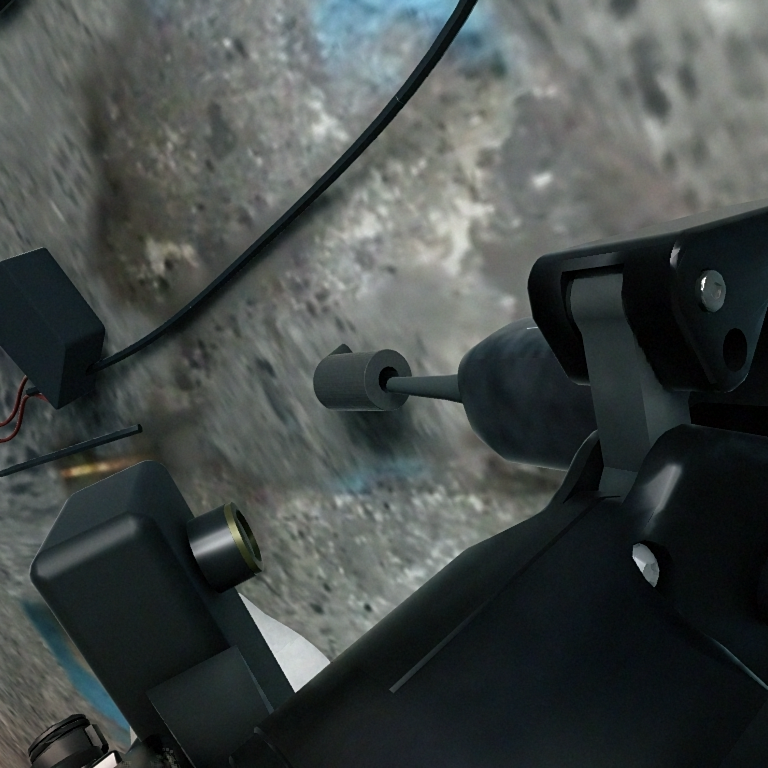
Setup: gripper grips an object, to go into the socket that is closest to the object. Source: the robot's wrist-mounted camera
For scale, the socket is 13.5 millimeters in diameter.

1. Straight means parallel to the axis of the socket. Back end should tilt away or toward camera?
away

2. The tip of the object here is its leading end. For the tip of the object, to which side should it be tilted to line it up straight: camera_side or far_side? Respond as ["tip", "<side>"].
["tip", "camera_side"]

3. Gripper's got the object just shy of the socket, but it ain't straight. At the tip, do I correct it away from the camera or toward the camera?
Toward

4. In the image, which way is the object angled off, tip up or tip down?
Tip up

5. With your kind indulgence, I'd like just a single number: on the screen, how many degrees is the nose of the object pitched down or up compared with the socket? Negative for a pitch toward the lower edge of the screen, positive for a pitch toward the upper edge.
+3°

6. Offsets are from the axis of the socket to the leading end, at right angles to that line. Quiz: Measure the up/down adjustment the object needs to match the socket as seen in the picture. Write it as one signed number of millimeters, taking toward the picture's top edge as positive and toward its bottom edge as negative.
+2.7 mm

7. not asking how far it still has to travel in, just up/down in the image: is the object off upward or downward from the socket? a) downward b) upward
a

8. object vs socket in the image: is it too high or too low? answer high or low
low

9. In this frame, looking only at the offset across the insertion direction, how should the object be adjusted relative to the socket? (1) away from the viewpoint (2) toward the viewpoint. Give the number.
1
